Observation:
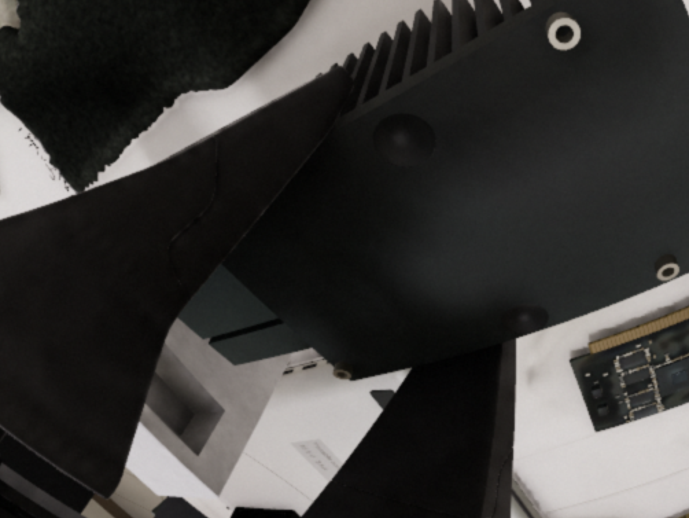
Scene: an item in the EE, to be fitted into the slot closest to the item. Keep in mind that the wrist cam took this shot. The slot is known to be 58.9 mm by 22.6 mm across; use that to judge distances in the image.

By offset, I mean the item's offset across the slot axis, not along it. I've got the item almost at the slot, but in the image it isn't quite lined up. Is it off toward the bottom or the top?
top
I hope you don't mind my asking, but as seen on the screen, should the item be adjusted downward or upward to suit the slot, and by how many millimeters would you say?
Downward, 26.1 mm
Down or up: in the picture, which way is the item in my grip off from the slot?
up
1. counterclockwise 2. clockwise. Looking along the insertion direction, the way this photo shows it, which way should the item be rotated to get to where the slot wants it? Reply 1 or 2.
2
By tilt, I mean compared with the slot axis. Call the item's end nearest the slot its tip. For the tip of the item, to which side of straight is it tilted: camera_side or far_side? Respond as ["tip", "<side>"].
["tip", "far_side"]
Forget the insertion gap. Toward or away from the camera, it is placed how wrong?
Too much toward the camera
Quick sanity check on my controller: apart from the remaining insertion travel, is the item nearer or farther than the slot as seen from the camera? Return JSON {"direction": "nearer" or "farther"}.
{"direction": "nearer"}
